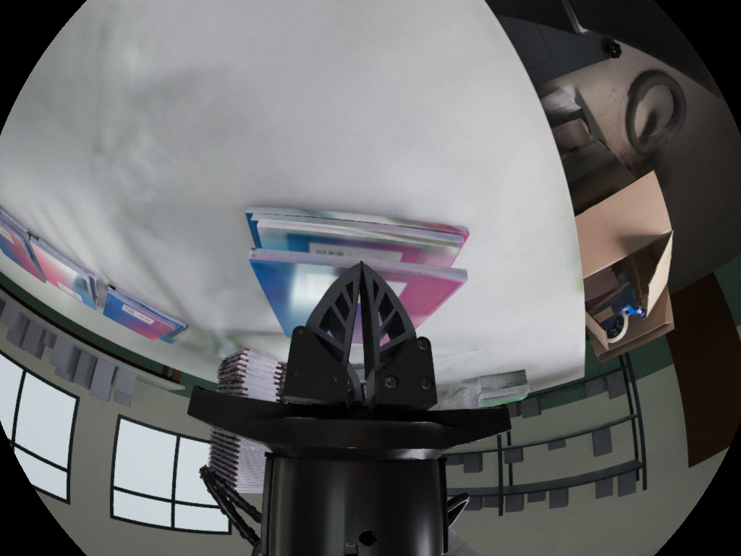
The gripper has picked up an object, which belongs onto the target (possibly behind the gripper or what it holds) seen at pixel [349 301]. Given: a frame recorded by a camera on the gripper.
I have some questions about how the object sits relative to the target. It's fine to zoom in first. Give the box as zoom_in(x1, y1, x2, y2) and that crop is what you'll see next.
zoom_in(190, 30, 600, 440)
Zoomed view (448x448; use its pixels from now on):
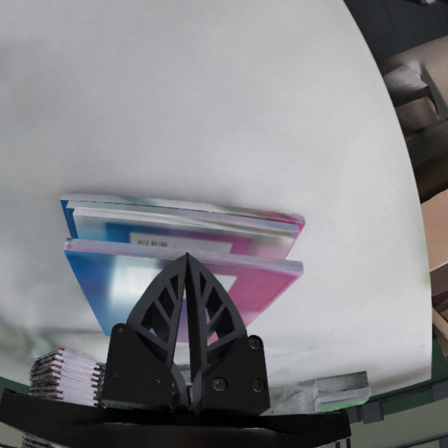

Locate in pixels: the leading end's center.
[173, 307]

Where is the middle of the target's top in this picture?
[173, 296]

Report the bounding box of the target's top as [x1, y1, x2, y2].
[72, 214, 295, 339]

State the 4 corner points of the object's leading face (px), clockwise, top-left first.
[66, 237], [302, 261], [226, 338], [106, 329]

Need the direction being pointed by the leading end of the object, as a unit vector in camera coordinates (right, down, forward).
[0.03, -0.89, 0.45]

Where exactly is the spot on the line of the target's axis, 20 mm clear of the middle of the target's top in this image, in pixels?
[172, 316]

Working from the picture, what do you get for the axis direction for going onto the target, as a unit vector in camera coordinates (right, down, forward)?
[0.02, -0.83, 0.56]

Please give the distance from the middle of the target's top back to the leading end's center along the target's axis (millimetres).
16.2 mm

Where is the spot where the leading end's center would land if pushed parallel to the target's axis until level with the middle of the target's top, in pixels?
[174, 290]

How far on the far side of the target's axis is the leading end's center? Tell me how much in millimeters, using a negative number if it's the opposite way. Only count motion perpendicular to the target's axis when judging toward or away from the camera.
-11.4

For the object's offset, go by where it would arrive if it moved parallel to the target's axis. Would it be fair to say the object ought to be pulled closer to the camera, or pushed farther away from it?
pushed

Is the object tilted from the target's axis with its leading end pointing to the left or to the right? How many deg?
left, 1°

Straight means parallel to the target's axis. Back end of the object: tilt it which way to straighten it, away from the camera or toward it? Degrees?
Toward the camera, 7°

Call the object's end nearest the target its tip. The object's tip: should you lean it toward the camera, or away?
away
